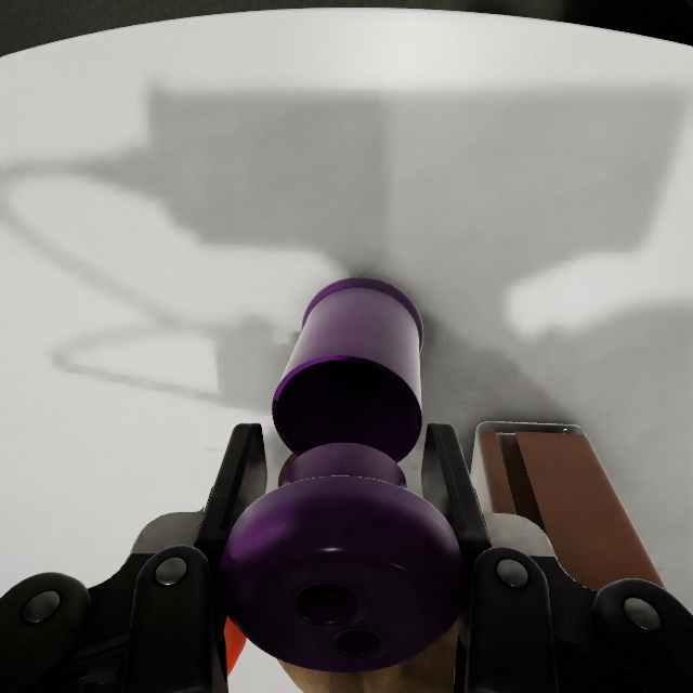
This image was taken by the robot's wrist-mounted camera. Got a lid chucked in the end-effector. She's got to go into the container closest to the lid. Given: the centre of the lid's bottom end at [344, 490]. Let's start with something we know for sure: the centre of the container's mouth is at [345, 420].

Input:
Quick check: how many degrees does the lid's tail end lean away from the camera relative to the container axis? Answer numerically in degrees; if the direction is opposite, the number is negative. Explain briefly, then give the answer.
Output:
Leading end at [344, 490]
30 mm back along its center line: [341, 621]
If it were straight, that would be at [324, 621]
The difference has a component of 2.0 px towards the camera
At about 3.18 px/mm, that's 2.0 / 3.18 = 0.6 mm
Its tail end leans asin(0.6 / 30) = 1° that way, so its leading end points away from the camera
Final answer: -1
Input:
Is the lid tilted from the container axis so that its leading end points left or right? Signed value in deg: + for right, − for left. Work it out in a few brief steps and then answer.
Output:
Leading end at [344, 490]
30 mm back along its center line: [341, 621]
If it were straight, that would be at [324, 621]
The difference has a component of 16.9 px right
At about 5.71 px/mm, that's 16.9 / 5.71 = 3.0 mm
Its tail end leans asin(3.0 / 30) = 6° that way, so its leading end points left
Final answer: -6
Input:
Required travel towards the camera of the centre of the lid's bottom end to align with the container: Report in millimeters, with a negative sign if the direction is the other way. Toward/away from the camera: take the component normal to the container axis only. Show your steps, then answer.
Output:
Leading end at [344, 490], container at [345, 420]
Gap along the axis ≈ 25.0 mm
Pushed straight in, it lands at [355, 422]
Its miss has a component of 0.1 px away from the camera
Scale that way ≈ 2.77 px/mm
Offset = 0.1 / 2.77 = 0.0 mm
Final answer: 0.0
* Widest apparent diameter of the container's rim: 140 px
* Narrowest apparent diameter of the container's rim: 109 px
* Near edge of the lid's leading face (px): [353, 443]
